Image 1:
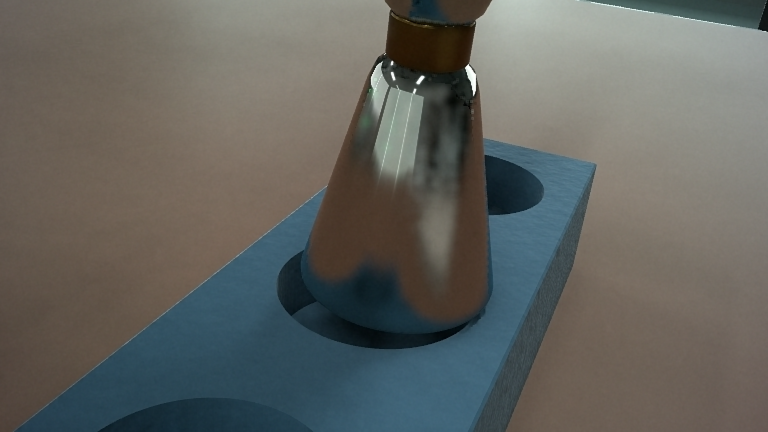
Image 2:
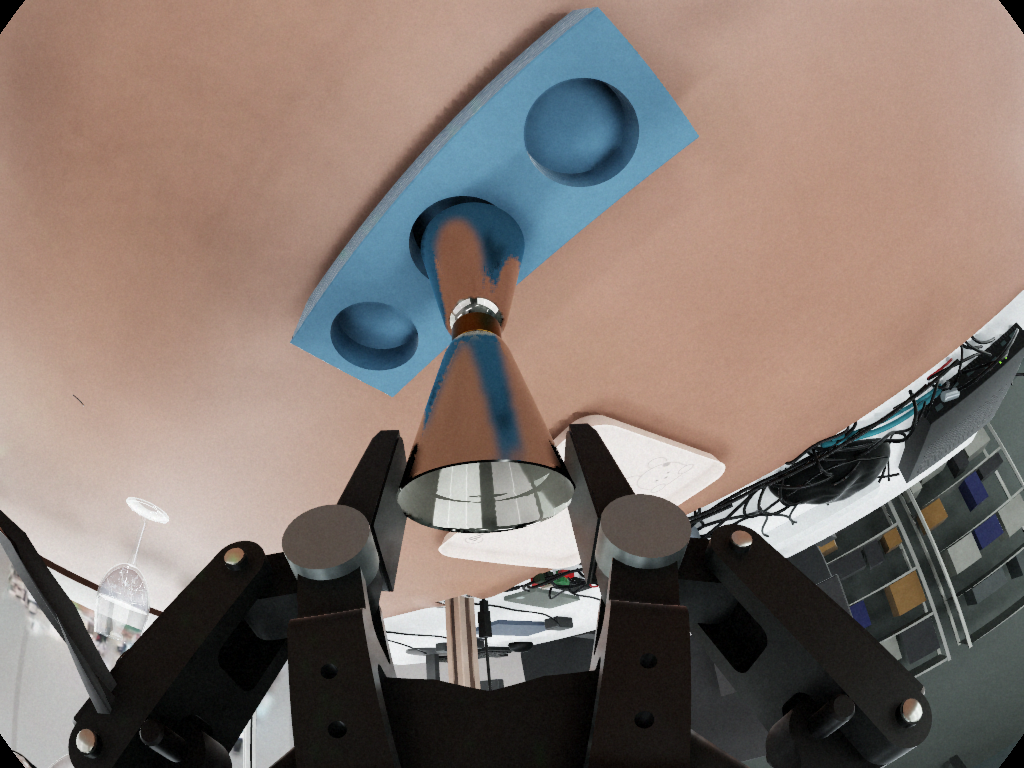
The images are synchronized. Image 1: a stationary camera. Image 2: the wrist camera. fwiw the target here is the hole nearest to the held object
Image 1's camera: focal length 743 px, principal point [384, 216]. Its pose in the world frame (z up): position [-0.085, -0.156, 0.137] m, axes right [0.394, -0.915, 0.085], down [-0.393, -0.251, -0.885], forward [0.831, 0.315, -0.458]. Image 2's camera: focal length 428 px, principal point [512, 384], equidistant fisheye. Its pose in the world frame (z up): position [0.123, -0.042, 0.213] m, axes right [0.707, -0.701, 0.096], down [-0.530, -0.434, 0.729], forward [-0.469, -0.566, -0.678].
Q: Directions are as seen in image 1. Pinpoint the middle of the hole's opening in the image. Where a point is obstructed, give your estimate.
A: [378, 286]

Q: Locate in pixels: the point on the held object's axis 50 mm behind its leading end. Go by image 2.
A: [475, 324]

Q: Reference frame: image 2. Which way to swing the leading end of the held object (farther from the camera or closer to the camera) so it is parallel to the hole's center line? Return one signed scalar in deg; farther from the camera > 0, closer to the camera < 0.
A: 4

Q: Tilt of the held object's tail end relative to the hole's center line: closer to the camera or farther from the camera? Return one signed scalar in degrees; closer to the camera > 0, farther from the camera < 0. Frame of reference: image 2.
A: -4

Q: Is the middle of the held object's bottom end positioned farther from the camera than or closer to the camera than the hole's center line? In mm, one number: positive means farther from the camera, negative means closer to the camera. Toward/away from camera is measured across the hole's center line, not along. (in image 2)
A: -0.2

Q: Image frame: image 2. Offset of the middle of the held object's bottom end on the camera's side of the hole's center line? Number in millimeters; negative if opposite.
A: 0.2

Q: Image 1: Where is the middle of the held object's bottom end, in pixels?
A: [397, 270]

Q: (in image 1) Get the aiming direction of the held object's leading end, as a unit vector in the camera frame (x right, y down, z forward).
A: [-0.11, 0.85, 0.51]

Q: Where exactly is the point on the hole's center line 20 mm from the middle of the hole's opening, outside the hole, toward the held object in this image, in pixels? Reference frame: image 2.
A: [462, 268]

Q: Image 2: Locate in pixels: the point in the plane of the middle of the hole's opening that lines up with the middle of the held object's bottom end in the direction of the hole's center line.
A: [472, 244]

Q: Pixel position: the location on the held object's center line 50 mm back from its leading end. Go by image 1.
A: [425, 69]

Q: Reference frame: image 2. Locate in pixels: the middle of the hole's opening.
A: [462, 245]

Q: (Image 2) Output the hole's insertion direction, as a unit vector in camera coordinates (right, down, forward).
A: [-0.10, -0.73, 0.68]

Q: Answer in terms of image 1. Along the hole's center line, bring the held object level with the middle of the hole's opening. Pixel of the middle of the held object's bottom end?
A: [395, 283]

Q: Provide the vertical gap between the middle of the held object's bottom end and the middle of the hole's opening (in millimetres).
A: 3.6 mm

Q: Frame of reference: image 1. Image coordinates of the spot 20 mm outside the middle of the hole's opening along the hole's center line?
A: [385, 211]

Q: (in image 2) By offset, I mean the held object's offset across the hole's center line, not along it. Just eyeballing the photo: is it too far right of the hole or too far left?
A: It's too far right.

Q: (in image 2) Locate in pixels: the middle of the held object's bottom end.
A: [472, 248]

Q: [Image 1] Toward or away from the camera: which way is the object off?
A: Away from the camera

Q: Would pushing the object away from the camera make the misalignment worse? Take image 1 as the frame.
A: Yes
